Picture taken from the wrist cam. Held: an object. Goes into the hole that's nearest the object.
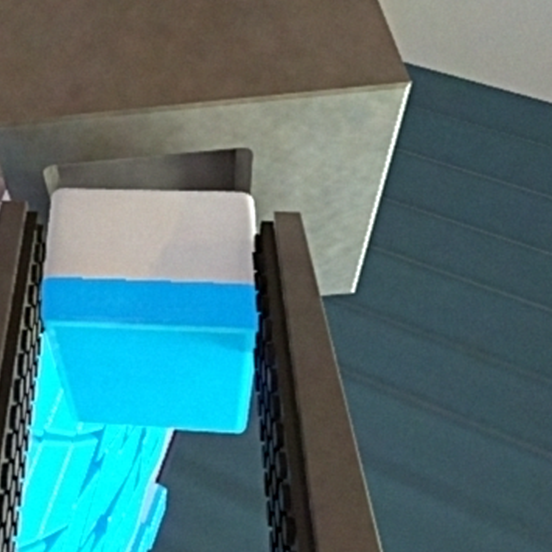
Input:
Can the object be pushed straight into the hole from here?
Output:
Not yet. Tilt the object's tail end 7° right, pivoting on its leading end. Shift the object 6 mm towards the camera. Then push it straight in.

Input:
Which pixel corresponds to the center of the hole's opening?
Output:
(153, 229)

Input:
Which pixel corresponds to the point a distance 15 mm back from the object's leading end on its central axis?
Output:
(153, 329)

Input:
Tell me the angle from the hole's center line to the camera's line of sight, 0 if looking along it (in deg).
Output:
61

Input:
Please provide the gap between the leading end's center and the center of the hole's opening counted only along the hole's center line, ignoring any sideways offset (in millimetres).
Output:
3

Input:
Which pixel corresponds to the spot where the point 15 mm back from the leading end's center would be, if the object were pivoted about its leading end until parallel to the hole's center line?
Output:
(163, 329)

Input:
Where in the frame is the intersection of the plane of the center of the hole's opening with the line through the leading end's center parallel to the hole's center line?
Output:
(153, 243)
